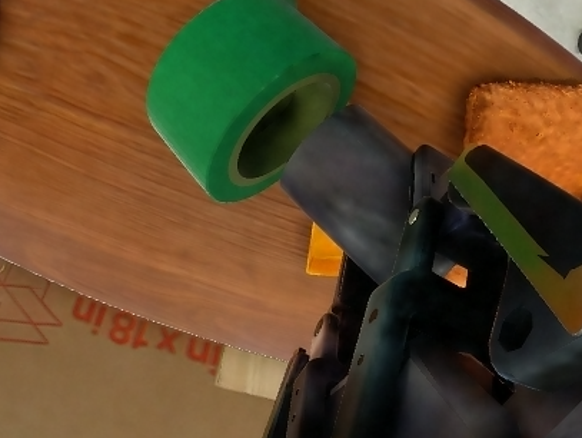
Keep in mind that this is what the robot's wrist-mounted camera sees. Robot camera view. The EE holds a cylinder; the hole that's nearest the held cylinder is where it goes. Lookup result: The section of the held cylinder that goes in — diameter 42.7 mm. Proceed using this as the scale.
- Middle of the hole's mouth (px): (286, 132)
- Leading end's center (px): (322, 149)
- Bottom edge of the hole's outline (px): (244, 177)
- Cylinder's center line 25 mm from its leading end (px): (371, 194)
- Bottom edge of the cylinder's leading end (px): (283, 191)
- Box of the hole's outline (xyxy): [237, 82, 332, 178]
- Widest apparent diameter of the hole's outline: 126 px
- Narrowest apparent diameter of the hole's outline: 49 px
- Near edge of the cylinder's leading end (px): (309, 134)
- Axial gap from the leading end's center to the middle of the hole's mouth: 13.9 mm
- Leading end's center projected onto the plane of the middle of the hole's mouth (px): (297, 124)
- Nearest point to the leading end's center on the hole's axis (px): (311, 156)

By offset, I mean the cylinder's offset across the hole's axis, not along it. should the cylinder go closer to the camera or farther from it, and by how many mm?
closer to the camera, 2.6 mm

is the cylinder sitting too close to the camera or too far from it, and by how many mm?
too far from the camera, 2.6 mm

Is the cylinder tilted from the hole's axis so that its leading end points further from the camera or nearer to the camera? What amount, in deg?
0°
